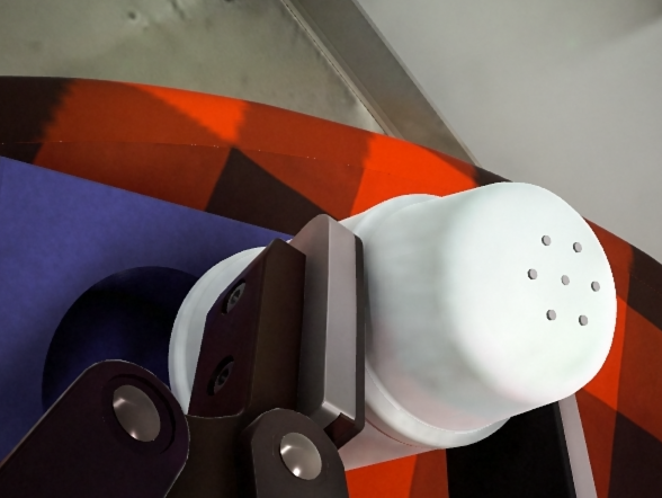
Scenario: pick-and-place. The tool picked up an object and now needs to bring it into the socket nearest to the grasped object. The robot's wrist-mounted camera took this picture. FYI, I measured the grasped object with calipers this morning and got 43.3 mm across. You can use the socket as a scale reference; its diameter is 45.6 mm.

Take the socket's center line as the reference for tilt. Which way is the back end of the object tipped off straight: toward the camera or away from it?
The back end is tipped toward the camera.
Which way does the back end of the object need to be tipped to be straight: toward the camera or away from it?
The back end needs to be tipped away from the camera.
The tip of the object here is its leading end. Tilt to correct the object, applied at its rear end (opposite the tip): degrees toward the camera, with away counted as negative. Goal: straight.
-8°
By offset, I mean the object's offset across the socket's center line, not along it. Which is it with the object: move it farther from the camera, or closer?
Move it closer to the camera, 19 mm.
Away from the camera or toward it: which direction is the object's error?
Away from the camera.
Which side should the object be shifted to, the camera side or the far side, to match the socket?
The camera side, 19 mm.
